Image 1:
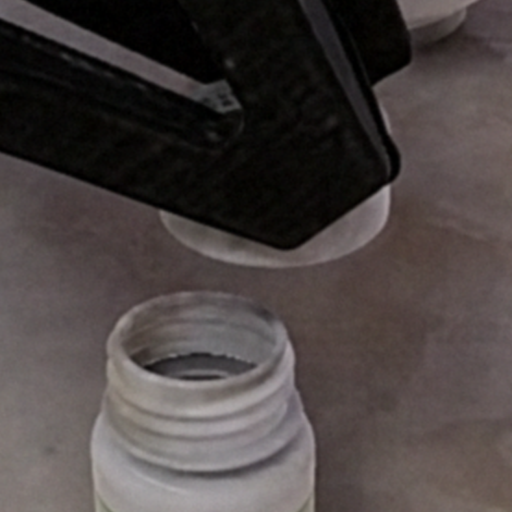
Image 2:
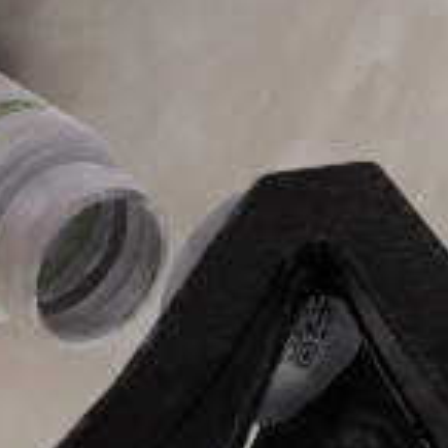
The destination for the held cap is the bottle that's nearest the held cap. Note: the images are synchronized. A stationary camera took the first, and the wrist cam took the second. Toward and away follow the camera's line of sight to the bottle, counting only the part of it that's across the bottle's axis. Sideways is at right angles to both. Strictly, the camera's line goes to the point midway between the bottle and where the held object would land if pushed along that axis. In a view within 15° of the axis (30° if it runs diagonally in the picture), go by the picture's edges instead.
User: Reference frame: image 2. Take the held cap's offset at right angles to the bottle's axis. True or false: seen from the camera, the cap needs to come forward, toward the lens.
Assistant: True

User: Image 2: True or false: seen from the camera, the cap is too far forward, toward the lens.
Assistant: False

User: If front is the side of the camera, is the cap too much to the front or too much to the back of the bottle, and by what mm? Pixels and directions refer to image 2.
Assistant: Too much to the back, 2.9 mm.

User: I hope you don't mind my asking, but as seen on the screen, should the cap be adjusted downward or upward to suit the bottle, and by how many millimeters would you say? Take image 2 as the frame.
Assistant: Downward, 8.6 mm

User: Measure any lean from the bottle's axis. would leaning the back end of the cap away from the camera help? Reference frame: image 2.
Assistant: no

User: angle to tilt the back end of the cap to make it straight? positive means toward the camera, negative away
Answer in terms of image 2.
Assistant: +4°
